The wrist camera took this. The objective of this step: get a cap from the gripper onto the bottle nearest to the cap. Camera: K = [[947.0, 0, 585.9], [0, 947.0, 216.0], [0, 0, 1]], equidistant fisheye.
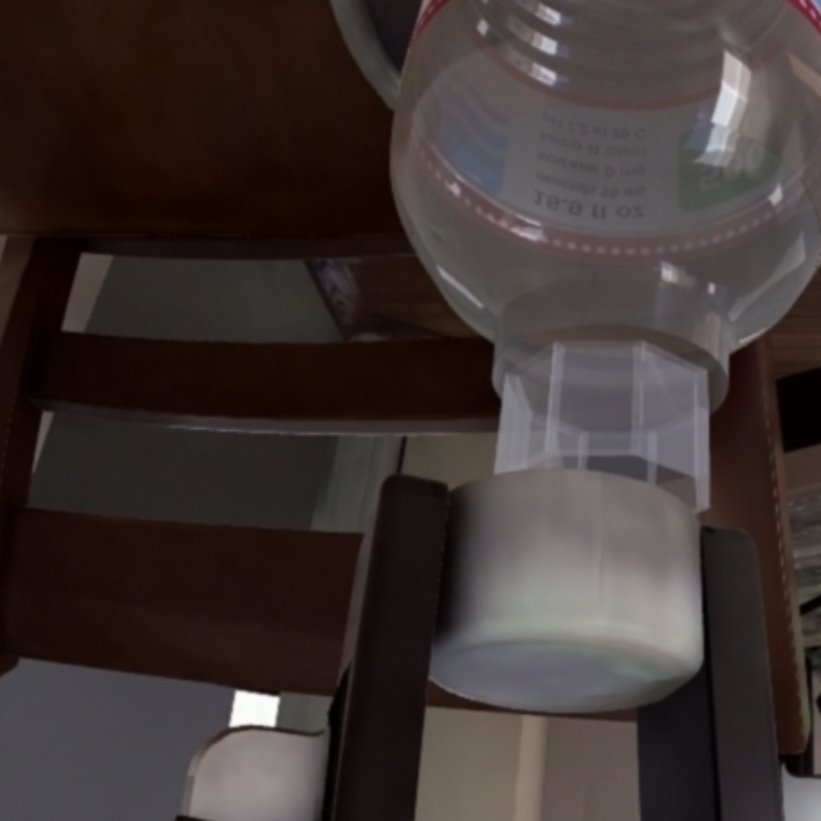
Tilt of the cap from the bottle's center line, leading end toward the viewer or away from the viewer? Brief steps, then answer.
If it were straight, the cap would be seen about 70° from end-on
It's seen about 64° from end-on
Its tail end leans 70 - 64 = 6° toward the viewer, so its leading end points away from the viewer
Final answer: Away
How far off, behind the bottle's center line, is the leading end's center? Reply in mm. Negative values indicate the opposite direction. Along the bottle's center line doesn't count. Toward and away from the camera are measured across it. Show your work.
Leading end at (563, 534), bottle at (604, 493)
Gap along the axis ≈ 4.6 mm
Pushed straight on, it lands at (566, 496)
Its miss has a component of 5.0 px away from the viewer
Scale that way ≈ 3.38 px/mm
Offset = 5.0 / 3.38 = 1.5 mm
Final answer: +1.5
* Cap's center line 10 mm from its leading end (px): (560, 618)
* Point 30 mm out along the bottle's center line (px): (589, 764)
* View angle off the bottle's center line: 68 deg
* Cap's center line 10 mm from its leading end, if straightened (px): (557, 621)
